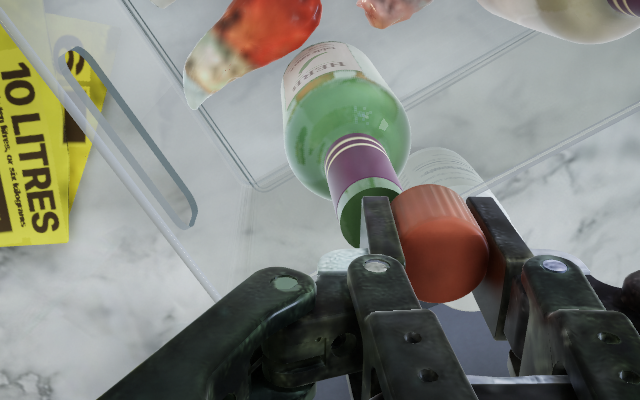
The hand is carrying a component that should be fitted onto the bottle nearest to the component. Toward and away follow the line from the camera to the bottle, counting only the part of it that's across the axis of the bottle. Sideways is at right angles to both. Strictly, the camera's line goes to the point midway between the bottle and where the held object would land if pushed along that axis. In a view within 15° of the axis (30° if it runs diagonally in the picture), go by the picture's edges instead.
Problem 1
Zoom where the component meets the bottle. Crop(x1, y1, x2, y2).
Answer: crop(290, 70, 580, 360)
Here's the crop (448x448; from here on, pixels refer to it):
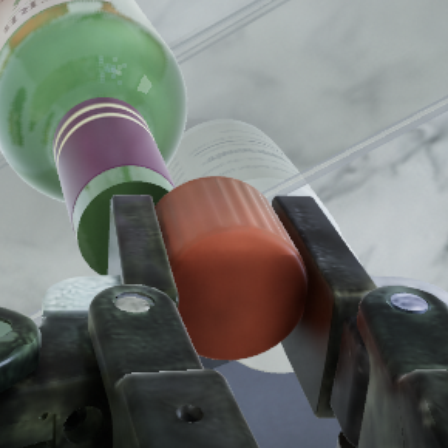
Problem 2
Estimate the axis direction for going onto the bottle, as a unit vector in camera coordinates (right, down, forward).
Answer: [-0.06, -0.39, 0.92]
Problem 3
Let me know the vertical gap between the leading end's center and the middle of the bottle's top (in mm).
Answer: 8 mm
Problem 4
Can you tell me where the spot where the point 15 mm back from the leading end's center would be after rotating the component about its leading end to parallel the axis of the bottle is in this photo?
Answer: (231, 279)
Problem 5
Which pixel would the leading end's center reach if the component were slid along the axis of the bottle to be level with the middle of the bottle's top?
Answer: (200, 219)
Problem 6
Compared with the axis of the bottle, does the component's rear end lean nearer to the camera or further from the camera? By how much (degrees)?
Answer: nearer, 2°
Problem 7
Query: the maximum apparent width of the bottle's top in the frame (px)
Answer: 113 px
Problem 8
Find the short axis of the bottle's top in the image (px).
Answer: 100 px
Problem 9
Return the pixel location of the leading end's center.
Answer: (210, 239)
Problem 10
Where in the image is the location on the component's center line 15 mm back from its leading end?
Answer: (226, 278)
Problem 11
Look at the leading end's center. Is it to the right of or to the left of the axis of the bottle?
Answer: right
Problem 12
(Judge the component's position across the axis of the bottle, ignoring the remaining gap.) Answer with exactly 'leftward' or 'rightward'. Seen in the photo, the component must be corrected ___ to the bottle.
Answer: leftward
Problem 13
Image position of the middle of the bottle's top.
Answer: (132, 233)
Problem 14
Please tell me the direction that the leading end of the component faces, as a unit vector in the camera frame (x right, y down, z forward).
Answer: [-0.01, -0.39, 0.92]
